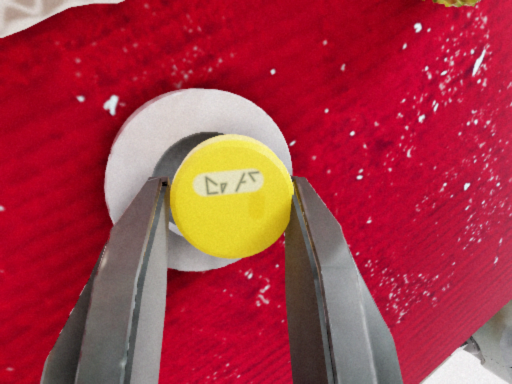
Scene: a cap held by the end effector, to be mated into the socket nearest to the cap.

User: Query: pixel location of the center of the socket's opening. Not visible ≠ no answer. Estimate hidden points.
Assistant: (209, 188)
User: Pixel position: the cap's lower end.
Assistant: (232, 190)
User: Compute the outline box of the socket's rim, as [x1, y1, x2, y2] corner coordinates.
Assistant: [150, 131, 260, 239]
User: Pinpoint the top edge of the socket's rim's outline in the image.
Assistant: (206, 131)
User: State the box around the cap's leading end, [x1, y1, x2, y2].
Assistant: [175, 134, 286, 242]
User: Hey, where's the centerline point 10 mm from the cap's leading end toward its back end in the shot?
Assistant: (233, 201)
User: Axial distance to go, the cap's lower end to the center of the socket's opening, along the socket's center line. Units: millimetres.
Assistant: 4.7 mm
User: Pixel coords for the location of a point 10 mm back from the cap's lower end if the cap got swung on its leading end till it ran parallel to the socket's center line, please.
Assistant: (244, 202)
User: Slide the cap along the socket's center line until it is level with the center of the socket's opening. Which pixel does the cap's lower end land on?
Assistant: (227, 186)
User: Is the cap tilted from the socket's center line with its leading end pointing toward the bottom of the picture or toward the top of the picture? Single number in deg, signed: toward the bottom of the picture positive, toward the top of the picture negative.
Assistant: +4
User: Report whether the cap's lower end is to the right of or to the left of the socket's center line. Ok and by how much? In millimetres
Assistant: Right, 5.4 mm
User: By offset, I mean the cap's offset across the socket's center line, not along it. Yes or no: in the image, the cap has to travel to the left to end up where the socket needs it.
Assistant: Yes
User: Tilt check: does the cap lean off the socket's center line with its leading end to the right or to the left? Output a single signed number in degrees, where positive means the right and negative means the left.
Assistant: +16
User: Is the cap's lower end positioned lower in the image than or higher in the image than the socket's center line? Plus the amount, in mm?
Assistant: Higher, 0.1 mm
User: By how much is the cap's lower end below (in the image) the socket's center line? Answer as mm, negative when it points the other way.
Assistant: -0.1
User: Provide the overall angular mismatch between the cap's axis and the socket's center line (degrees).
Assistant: 16°
